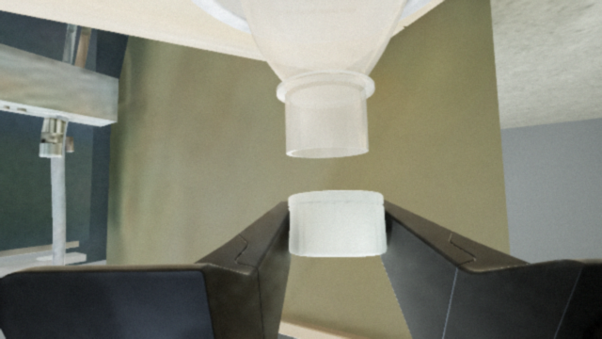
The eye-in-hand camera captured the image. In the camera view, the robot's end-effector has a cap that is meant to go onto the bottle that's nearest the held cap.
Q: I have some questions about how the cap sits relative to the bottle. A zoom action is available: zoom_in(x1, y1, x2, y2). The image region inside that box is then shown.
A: zoom_in(250, 110, 400, 260)
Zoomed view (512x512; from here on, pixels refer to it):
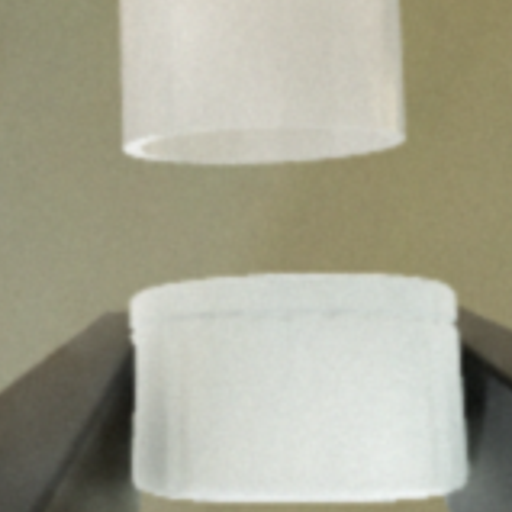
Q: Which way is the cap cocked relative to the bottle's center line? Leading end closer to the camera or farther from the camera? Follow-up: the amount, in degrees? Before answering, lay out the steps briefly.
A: If it were straight, the cap would be seen about 91° from end-on
It's seen about 83° from end-on
Its tail end leans 91 - 83 = 8° closer to the camera, so its leading end points farther from the camera
=> Farther, 8 deg
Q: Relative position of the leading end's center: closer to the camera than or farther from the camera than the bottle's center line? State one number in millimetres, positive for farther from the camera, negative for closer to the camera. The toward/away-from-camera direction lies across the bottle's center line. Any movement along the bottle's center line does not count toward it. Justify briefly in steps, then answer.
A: Leading end at (289, 295), bottle at (262, 147)
Gap along the axis ≈ 13.4 mm
Pushed straight on, it lands at (285, 164)
Its miss has a component of 18.6 px farther from the camera
Scale that way ≈ 1.32 px/mm
Offset = 18.6 / 1.32 = 14.1 mm
=> +14.1
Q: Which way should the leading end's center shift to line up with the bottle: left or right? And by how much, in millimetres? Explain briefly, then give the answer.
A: Leading end at (289, 295), bottle at (262, 147)
Gap along the axis ≈ 13.4 mm
Pushed straight on, it lands at (285, 164)
Its miss has a component of 22.3 px right
Scale that way ≈ 10.45 px/mm
Offset = 22.3 / 10.45 = 2.1 mm
=> Left, 2.1 mm
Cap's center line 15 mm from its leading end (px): (295, 446)
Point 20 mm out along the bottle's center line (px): (269, 373)
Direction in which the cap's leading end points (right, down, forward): [-0.01, -0.98, 0.21]
